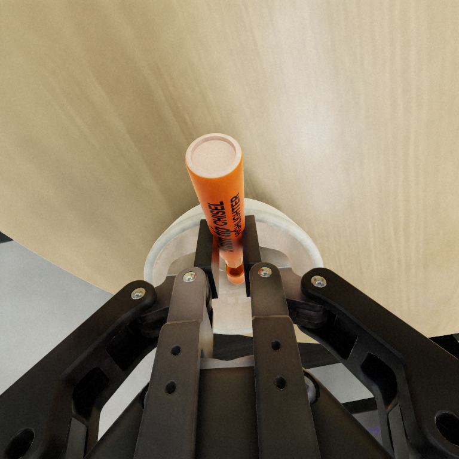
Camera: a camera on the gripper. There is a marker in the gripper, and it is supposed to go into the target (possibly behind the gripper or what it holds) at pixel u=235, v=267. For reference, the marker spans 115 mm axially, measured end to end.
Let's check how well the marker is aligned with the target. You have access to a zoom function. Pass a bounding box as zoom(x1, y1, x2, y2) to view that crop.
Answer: zoom(190, 210, 290, 310)
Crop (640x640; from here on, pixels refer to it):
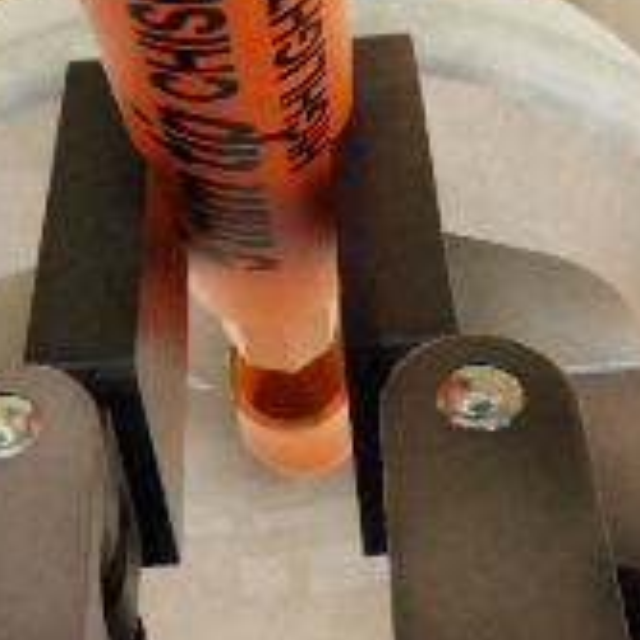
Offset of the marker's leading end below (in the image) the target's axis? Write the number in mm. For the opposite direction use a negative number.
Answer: 1.8
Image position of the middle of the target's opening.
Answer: (290, 367)
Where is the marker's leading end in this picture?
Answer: (281, 317)
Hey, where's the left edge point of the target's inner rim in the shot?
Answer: (234, 368)
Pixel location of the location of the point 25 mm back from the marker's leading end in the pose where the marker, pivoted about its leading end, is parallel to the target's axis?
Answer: (266, 250)
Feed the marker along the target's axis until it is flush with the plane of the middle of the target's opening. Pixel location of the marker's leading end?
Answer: (295, 380)
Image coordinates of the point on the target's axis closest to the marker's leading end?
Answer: (275, 302)
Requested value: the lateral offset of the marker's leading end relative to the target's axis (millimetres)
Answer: 1.9 mm
